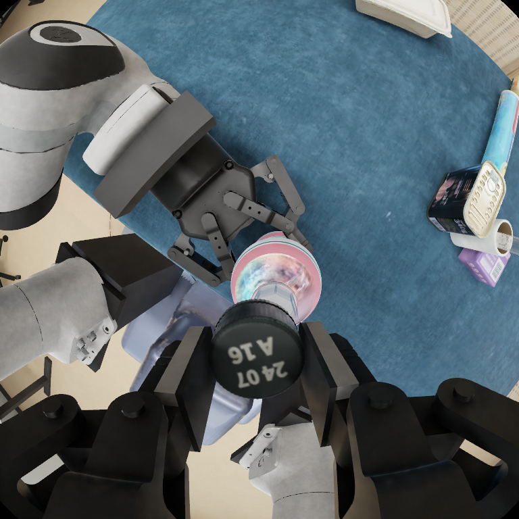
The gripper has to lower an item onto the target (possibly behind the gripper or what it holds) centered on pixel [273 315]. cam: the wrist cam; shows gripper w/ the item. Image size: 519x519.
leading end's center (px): (256, 338)
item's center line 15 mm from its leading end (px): (256, 357)
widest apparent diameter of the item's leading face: 83 px
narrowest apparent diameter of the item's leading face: 74 px
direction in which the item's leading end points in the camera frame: [-0.02, -0.10, 0.99]
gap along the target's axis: 34.2 mm
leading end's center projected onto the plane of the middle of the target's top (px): (263, 306)
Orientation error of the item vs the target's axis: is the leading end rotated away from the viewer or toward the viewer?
away
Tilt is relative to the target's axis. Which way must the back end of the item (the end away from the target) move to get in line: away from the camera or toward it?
Away from the camera
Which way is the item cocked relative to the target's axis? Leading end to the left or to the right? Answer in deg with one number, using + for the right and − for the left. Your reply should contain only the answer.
-6.0
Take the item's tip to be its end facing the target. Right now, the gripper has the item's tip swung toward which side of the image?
Left
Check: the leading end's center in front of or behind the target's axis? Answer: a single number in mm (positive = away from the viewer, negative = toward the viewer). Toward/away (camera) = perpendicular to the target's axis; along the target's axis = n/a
-3.8
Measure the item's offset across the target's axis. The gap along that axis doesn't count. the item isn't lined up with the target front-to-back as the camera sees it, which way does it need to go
back, away from the camera
